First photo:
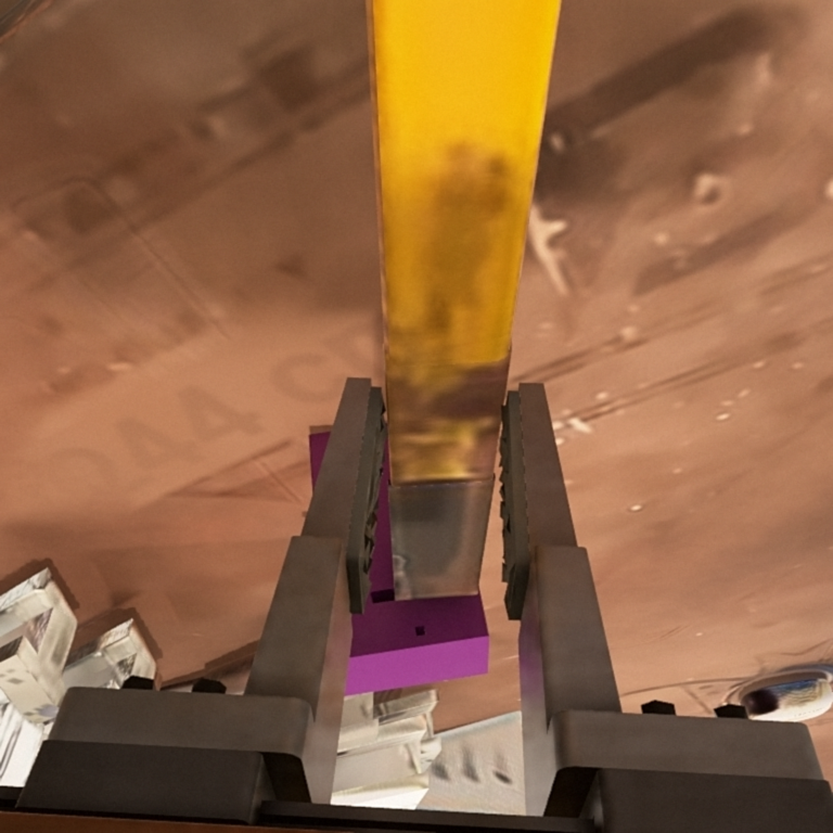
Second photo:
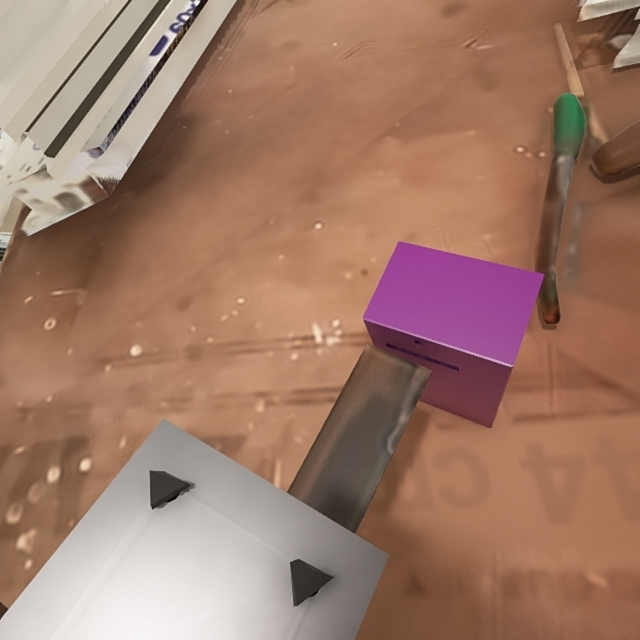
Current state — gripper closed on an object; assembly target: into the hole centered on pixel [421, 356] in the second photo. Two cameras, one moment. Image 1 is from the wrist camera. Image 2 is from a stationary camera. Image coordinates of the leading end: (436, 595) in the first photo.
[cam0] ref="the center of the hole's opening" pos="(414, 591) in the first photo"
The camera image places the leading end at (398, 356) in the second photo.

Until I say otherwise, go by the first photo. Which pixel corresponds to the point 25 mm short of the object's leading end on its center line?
(438, 555)
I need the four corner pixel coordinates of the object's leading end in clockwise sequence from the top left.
(395, 595), (475, 589), (476, 595), (396, 600)
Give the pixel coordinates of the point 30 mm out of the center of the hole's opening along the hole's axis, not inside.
(407, 541)
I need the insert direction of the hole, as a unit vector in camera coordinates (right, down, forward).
[0.06, 0.60, 0.80]
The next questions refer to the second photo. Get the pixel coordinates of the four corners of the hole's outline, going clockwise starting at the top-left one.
(385, 342), (459, 367), (458, 371), (386, 346)
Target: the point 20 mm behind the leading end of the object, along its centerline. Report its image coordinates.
(371, 411)
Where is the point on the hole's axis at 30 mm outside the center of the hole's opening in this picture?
(386, 441)
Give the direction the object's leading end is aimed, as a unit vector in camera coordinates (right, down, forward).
[0.48, -0.82, 0.30]
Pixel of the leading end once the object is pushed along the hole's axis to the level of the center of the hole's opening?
(403, 346)
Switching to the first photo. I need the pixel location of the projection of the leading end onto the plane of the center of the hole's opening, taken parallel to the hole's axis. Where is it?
(436, 600)
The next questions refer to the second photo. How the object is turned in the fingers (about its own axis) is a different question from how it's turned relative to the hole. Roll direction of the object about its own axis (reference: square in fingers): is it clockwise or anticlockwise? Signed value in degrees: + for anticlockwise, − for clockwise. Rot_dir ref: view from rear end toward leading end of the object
+7
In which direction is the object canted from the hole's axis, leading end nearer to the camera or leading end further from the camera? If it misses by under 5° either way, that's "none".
none
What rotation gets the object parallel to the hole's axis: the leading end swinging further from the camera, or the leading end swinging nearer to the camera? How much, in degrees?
1° nearer
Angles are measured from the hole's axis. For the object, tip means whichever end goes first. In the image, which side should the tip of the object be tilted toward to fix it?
Left
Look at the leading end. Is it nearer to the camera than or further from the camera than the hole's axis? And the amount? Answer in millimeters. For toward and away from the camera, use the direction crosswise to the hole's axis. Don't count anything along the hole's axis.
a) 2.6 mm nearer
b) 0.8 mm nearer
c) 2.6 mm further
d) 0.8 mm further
a
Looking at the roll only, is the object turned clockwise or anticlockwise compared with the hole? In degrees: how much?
4° clockwise
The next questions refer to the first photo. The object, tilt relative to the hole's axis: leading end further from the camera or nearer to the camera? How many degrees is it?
1° further
